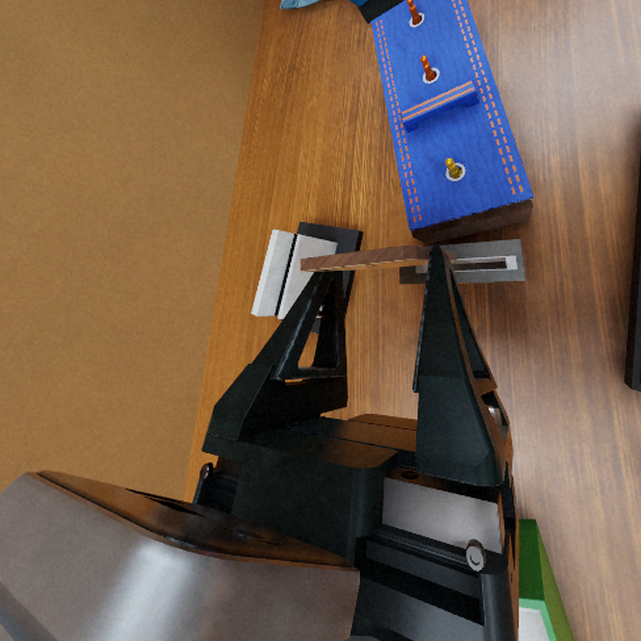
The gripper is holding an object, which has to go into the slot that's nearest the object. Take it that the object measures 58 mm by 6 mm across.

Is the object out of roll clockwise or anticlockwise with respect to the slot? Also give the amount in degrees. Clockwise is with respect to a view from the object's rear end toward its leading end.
2° anticlockwise
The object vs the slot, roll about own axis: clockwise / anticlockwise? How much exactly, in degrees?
2° anticlockwise
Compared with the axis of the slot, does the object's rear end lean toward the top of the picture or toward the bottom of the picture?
Down
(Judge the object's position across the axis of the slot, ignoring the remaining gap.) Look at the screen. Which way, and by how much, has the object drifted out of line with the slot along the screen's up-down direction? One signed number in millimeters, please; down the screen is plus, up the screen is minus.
-3.9 mm
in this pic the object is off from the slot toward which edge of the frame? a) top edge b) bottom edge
a
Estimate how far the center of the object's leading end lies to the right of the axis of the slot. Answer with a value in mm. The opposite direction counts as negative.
-32.2
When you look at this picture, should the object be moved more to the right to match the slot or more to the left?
right
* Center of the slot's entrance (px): [462, 265]
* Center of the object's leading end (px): [419, 261]
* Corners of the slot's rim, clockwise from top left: [423, 262], [505, 257], [507, 268], [423, 272]
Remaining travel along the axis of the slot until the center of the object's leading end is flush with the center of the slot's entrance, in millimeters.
Unclear from nearly end-on: roughly 0 to 13 mm. A look from the side would help.
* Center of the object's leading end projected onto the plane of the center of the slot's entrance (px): [420, 261]
